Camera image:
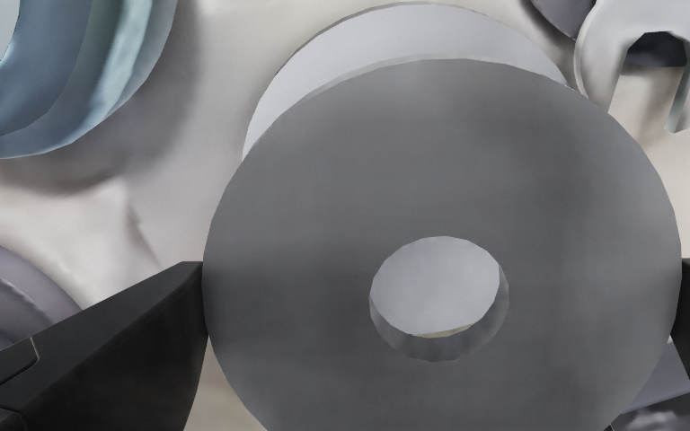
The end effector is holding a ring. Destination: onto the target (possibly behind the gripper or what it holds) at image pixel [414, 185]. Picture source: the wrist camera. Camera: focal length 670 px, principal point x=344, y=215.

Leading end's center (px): x=433, y=280
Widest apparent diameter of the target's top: 353 px
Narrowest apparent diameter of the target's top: 321 px
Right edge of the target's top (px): x=591, y=143
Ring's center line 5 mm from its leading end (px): x=437, y=293
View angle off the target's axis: 21°
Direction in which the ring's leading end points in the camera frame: [0.02, -0.34, 0.94]
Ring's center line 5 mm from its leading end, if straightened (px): x=437, y=295
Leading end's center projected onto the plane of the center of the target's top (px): x=415, y=202

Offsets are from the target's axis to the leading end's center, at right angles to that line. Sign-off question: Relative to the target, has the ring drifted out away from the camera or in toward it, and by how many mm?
Out away from the camera, 3.8 mm

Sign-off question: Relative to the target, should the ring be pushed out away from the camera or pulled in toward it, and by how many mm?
In toward the camera, 3.8 mm

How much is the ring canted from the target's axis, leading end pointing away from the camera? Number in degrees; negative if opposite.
3

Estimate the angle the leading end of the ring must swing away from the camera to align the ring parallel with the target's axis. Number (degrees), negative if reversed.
-3
